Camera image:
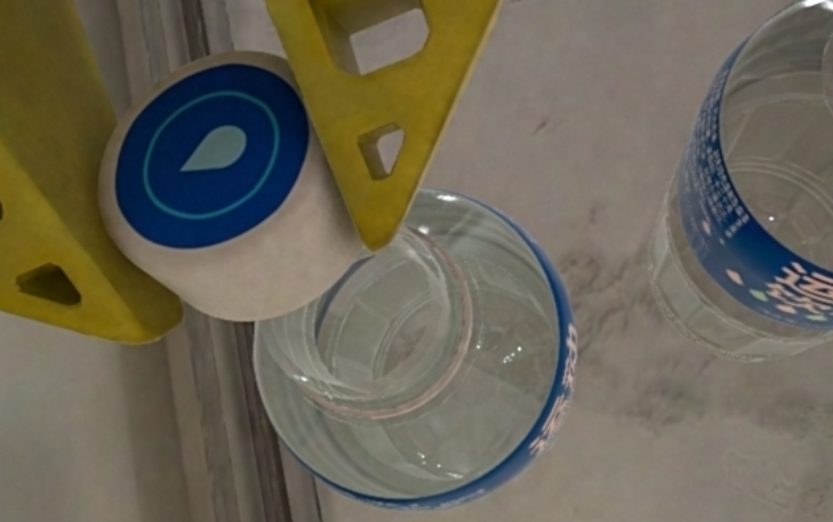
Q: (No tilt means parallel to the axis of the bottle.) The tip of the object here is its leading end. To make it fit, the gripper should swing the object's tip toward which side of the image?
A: Left
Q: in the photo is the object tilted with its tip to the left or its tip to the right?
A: right
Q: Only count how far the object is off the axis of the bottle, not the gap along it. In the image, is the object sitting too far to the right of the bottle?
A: No
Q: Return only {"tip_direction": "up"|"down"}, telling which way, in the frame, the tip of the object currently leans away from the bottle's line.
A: {"tip_direction": "down"}
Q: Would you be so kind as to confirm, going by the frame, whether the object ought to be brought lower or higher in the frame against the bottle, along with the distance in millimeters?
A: Lower, 11 mm
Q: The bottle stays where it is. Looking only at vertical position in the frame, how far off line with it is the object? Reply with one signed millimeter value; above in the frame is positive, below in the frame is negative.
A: +11 mm
